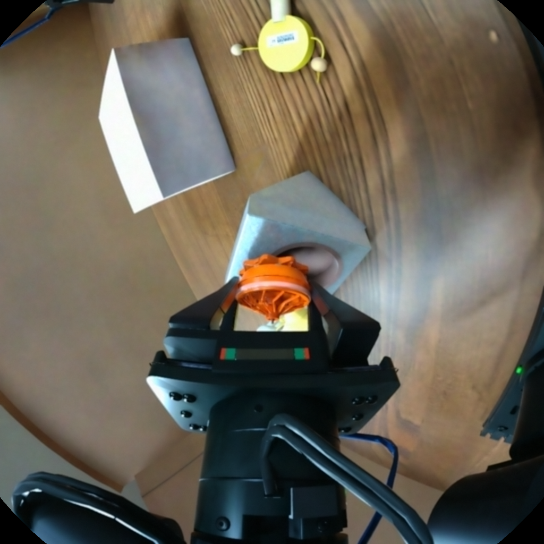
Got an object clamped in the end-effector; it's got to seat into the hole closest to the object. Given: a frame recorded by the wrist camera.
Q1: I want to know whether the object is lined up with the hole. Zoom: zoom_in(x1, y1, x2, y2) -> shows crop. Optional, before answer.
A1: zoom_in(140, 150, 370, 380)
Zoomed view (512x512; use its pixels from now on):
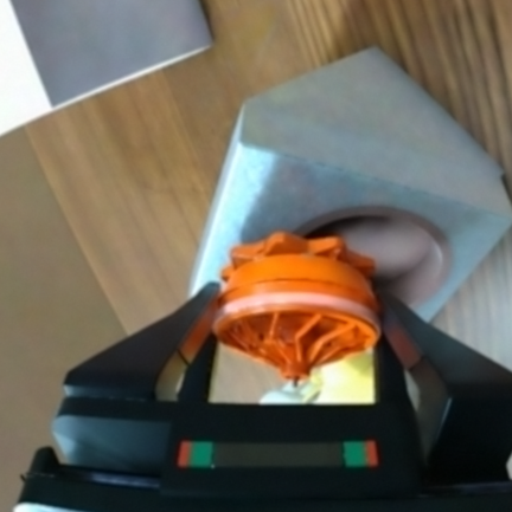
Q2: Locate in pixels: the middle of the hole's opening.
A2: (363, 271)
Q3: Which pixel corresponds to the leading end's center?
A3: (298, 270)
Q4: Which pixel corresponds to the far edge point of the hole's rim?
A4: (362, 316)
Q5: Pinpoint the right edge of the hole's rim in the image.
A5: (441, 267)
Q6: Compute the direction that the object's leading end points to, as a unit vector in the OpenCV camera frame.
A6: [0.03, -0.90, 0.44]
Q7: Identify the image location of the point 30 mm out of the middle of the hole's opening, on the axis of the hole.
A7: (370, 343)
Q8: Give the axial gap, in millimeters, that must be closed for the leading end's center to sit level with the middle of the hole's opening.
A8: 8.2 mm
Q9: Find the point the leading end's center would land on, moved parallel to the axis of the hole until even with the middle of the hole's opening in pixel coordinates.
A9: (298, 252)
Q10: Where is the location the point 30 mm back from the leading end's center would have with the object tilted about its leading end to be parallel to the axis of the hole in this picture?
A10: (298, 349)
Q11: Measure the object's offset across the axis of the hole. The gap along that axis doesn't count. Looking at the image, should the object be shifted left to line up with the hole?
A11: No
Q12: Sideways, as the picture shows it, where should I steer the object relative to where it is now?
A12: Further right
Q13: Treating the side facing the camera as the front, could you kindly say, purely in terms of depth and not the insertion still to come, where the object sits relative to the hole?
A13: In front of it
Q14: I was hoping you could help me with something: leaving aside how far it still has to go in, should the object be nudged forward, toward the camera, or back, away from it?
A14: back
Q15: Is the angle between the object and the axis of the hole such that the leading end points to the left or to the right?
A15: Right
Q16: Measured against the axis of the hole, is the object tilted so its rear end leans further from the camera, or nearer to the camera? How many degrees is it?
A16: Further, 14°
